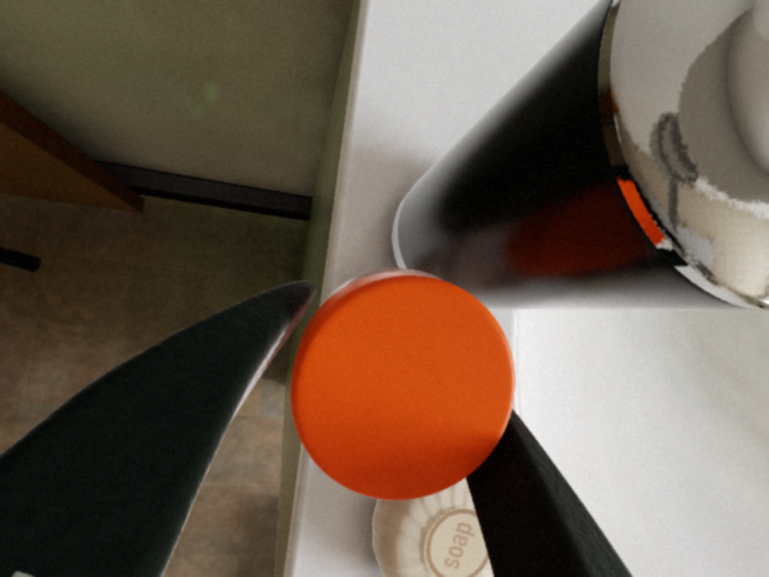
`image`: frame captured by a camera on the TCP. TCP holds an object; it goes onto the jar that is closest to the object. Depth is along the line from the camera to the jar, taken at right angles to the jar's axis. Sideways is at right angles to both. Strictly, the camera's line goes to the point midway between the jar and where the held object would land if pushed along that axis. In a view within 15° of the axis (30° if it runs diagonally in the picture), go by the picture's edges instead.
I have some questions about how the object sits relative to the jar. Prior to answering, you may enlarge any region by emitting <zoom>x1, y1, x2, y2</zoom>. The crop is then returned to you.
<zoom>180, 220, 510, 550</zoom>
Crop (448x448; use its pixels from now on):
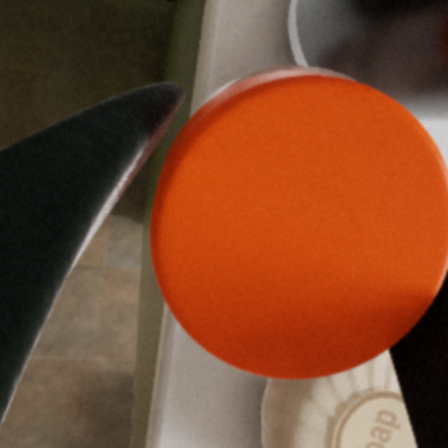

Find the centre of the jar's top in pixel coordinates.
x=308, y=171

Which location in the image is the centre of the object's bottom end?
x=292, y=204

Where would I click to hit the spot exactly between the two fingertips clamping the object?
x=286, y=178

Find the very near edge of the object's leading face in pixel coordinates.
x=168, y=150

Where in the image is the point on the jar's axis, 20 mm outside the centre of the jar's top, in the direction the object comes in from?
x=336, y=181

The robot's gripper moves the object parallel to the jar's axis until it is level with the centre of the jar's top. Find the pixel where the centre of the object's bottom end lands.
x=275, y=193

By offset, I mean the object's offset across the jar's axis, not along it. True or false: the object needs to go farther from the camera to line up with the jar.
True

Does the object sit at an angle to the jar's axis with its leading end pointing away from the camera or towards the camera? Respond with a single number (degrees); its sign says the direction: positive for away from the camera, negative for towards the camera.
0

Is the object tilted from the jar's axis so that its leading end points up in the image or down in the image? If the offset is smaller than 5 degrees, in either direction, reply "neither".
up

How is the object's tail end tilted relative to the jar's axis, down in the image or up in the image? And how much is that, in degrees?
9 degrees down

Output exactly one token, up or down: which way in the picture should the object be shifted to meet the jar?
up

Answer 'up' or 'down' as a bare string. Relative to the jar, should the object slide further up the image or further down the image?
up

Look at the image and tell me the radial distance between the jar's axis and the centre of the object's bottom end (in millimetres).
10
